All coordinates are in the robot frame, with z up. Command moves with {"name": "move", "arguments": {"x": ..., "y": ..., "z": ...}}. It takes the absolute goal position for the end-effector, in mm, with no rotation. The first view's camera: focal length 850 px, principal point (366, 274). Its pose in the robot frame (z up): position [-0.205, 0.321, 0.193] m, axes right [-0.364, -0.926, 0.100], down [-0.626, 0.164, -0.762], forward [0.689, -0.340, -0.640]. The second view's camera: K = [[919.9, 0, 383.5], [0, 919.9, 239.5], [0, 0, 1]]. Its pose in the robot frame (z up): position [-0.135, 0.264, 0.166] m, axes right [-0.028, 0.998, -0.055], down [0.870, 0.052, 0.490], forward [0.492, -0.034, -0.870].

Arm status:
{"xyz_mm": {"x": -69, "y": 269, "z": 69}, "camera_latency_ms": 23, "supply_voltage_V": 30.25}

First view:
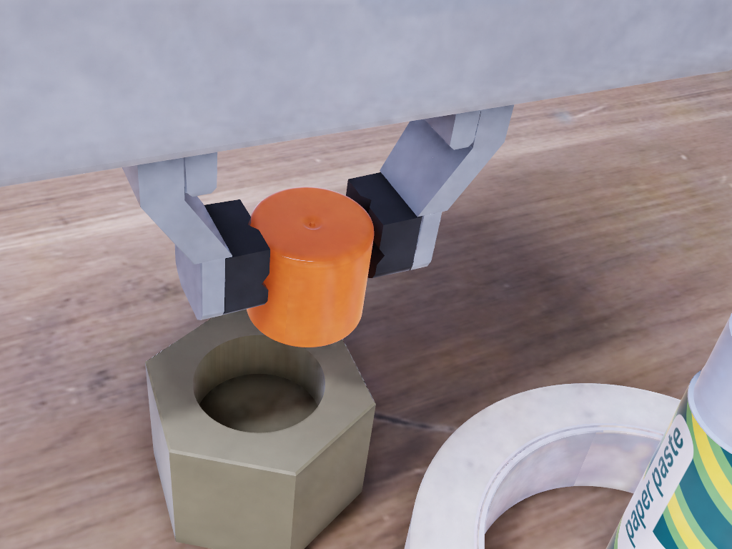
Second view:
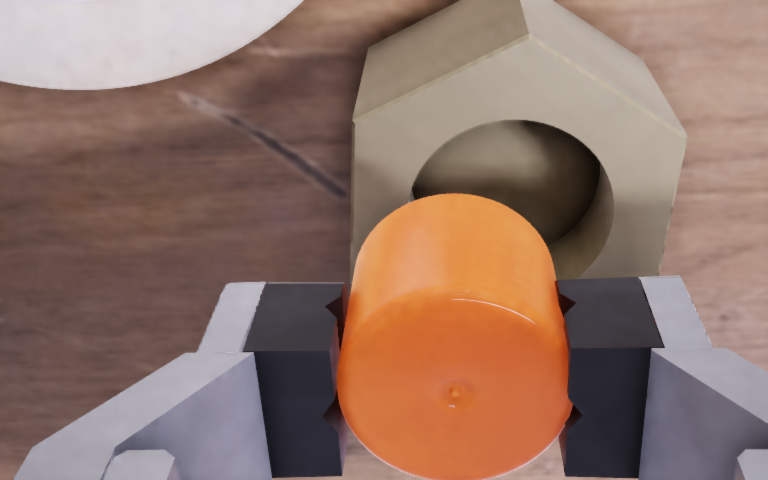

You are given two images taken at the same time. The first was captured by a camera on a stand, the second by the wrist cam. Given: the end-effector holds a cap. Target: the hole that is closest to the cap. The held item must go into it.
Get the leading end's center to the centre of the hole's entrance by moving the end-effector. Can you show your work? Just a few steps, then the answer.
Now at {"x": -69, "y": 269, "z": 69}
Move by {"x": 3, "y": 9, "z": -25}
x: -69 + 3 = -66
y: 269 + 9 = 278
z: 69 - 25 = 44
=> {"name": "move", "arguments": {"x": -66, "y": 278, "z": 44}}

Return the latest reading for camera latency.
23 ms

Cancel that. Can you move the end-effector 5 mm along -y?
{"name": "move", "arguments": {"x": -69, "y": 264, "z": 69}}
